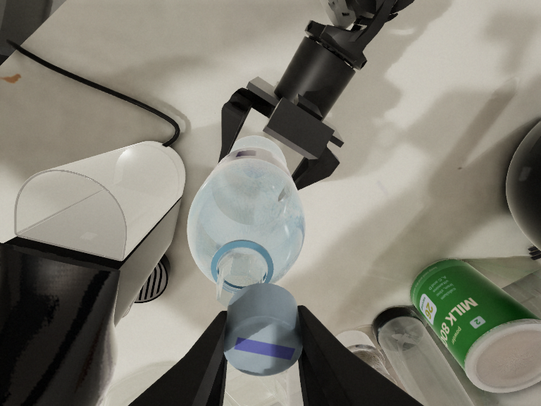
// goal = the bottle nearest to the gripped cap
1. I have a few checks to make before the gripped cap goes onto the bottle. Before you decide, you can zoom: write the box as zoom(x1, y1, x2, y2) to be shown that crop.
zoom(210, 210, 350, 350)
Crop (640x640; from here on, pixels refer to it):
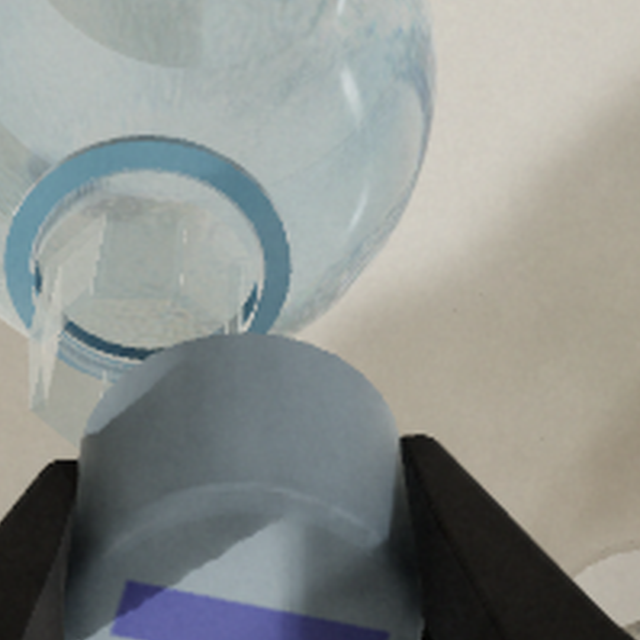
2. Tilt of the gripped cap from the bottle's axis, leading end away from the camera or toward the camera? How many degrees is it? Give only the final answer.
toward, 1°
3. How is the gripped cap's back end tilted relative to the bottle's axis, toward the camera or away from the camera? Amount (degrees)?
away, 1°
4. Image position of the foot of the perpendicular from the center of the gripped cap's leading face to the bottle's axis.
x=121, y=489
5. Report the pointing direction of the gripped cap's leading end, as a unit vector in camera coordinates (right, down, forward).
[-0.04, -0.35, 0.93]
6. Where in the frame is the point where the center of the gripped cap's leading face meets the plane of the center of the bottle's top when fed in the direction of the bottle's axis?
x=240, y=356
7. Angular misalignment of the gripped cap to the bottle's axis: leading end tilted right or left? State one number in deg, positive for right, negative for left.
0
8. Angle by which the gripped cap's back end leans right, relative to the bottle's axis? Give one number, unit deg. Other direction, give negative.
0
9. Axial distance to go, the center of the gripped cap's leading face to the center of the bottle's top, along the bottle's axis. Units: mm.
15.2 mm
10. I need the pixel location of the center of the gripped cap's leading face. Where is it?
x=241, y=466
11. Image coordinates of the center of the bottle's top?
x=135, y=376
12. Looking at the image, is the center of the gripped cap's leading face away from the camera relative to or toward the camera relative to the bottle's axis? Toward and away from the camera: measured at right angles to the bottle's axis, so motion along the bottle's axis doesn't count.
toward
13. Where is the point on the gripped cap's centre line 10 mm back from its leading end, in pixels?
x=242, y=558
